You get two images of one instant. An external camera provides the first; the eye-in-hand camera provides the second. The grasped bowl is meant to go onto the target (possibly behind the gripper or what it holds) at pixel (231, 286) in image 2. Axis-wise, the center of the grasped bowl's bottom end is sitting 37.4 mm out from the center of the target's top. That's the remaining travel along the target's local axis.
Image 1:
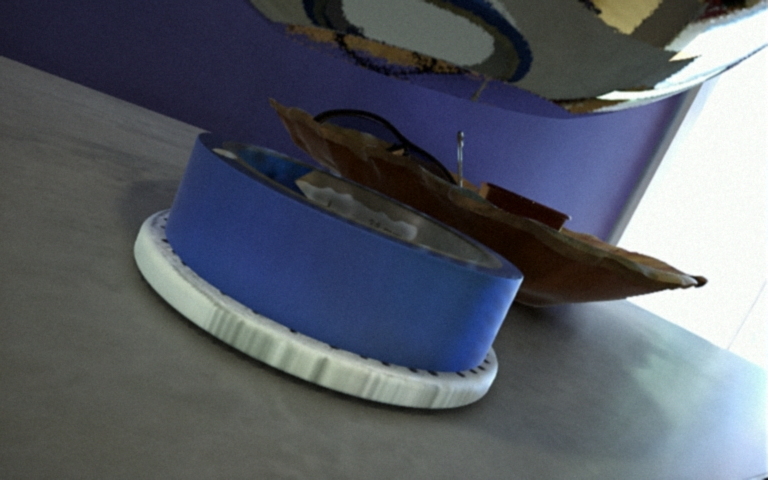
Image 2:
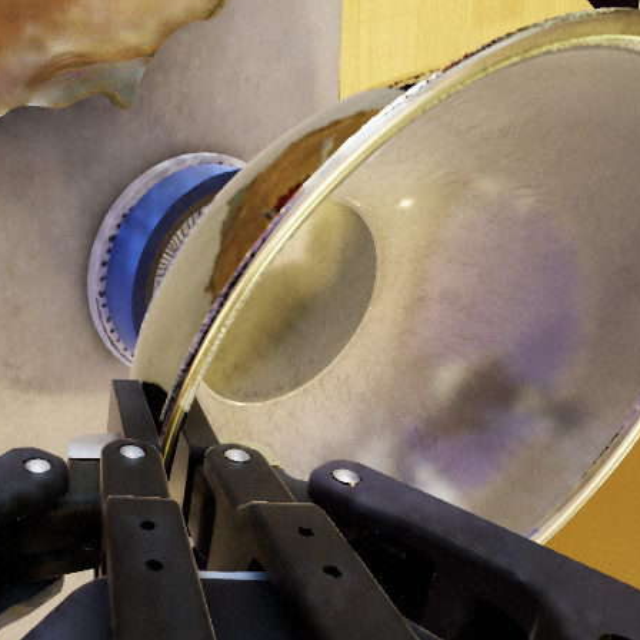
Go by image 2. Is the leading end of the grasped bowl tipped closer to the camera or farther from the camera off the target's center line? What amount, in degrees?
Closer, 3 degrees

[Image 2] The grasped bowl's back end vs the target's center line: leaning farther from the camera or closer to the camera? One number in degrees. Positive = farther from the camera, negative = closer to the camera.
3

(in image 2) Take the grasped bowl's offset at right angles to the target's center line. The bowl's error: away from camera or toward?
Toward the camera.

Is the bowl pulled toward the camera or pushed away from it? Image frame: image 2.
pulled

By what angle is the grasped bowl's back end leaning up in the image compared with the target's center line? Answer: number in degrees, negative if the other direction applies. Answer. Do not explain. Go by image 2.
-7

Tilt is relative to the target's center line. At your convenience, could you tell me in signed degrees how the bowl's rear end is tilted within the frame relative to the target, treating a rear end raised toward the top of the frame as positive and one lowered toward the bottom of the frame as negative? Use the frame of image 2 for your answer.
-7°
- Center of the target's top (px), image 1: (367, 200)
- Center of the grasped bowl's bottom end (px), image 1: (421, 75)
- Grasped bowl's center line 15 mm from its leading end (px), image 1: (438, 20)
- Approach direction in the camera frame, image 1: [-0.40, 0.90, 0.16]
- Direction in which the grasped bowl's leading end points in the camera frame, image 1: [-0.28, 0.93, 0.23]
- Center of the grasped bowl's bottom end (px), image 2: (285, 306)
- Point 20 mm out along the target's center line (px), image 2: (262, 299)
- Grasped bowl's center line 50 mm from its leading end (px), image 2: (391, 373)
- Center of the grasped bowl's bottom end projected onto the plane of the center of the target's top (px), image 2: (224, 282)
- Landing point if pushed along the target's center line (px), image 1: (368, 199)

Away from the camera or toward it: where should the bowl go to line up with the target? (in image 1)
Toward it

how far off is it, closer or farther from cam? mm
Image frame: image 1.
farther, 4.6 mm
